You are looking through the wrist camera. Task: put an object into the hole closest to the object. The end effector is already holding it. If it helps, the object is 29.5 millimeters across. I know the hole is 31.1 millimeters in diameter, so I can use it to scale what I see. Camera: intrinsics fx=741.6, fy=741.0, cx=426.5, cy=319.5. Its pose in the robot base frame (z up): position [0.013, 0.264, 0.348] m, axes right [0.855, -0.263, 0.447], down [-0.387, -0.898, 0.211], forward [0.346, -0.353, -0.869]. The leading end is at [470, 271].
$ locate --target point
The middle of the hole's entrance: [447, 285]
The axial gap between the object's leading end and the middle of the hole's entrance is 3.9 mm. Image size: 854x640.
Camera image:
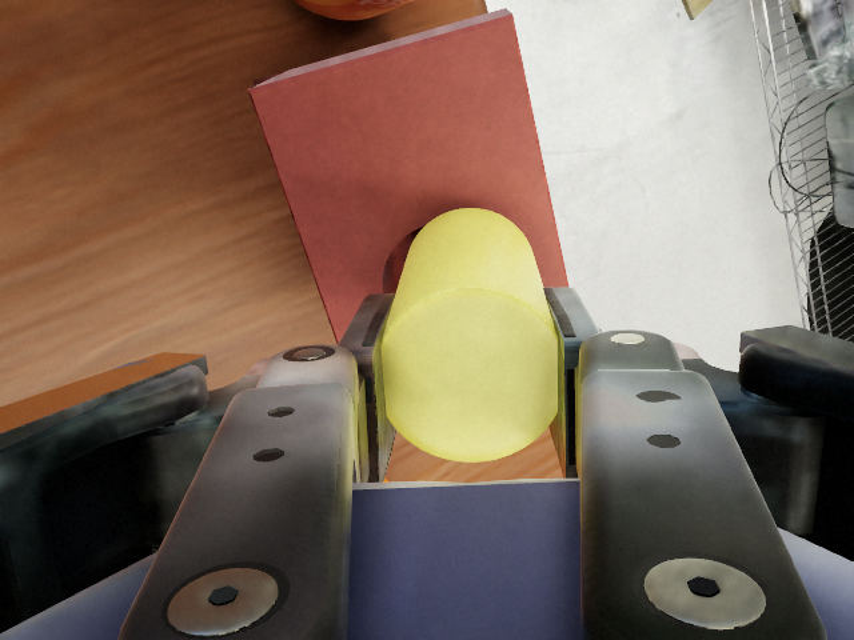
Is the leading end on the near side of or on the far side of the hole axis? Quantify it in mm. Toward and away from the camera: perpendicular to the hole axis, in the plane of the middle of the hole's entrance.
5.3 mm to the near side
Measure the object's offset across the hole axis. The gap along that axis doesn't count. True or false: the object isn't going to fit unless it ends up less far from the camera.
False
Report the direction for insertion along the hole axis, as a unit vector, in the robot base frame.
[0.53, 0.03, -0.85]
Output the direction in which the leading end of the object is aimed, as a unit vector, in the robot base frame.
[0.50, -0.04, -0.86]
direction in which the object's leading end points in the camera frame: [0.06, -0.34, 0.94]
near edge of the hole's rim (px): [451, 222]
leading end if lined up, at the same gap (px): [447, 291]
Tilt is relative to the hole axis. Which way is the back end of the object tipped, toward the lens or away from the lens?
Toward the lens
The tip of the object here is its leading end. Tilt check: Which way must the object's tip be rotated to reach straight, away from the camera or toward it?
The tip must be rotated 5° toward the camera.
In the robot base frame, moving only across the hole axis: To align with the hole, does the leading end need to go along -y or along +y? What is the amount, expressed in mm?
3.5 mm -y
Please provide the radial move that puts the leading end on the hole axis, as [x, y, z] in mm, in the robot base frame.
[-5.4, -3.5, -3.5]
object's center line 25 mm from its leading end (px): [470, 307]
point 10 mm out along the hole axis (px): [446, 302]
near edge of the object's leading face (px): [474, 207]
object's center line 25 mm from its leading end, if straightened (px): [469, 316]
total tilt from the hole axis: 5 degrees
